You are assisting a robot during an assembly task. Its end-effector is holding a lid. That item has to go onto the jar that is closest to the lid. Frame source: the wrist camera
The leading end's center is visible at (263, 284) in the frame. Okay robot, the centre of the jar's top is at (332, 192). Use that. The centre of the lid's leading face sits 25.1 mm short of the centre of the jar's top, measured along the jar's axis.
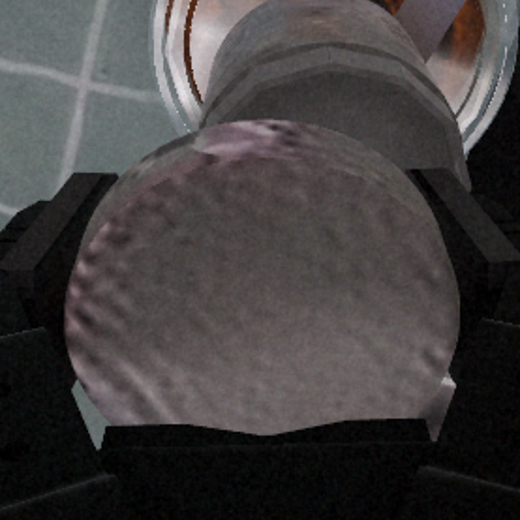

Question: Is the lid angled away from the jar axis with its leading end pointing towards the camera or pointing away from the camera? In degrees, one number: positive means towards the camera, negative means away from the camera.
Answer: 1
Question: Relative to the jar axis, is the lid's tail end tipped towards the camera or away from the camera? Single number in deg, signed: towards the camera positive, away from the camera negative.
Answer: -1
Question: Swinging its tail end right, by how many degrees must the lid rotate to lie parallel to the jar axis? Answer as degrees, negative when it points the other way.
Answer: 0
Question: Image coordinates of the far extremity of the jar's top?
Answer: (339, 309)
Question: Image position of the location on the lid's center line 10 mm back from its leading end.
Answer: (264, 328)
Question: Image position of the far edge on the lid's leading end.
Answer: (277, 426)
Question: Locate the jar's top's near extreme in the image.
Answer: (323, 63)
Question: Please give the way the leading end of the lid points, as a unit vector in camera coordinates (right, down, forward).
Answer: [-0.04, -0.37, 0.93]
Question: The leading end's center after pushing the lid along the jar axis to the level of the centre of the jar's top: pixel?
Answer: (262, 198)
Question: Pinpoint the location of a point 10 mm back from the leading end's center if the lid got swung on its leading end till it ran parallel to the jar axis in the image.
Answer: (263, 327)
